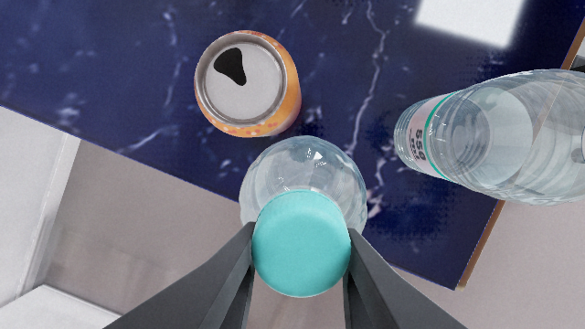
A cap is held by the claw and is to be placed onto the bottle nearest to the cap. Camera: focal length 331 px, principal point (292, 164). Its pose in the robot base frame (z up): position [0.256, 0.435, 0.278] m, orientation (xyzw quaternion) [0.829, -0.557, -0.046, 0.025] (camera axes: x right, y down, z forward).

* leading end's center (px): (300, 232)
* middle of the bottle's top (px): (300, 230)
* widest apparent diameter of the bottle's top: 92 px
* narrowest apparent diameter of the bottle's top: 88 px
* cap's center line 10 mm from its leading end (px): (300, 245)
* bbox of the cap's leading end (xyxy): [255, 188, 345, 273]
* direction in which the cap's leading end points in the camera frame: [0.02, -0.20, 0.98]
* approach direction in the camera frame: [0.05, -0.09, 0.99]
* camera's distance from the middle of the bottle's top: 11.9 cm
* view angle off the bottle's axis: 17°
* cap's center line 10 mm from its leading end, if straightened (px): (299, 241)
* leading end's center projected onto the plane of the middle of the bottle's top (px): (300, 230)
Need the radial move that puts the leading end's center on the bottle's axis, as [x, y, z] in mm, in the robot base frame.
[0.0, 0.0, 0.0]
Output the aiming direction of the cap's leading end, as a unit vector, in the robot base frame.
[0.09, 0.07, -0.99]
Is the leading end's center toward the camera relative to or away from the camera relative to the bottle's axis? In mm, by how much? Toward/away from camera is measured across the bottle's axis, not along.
0.0 mm
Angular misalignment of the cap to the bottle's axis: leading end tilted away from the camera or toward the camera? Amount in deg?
6° toward
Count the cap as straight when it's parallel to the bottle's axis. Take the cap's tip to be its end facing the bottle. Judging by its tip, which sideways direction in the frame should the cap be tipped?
Right
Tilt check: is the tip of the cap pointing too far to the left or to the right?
left
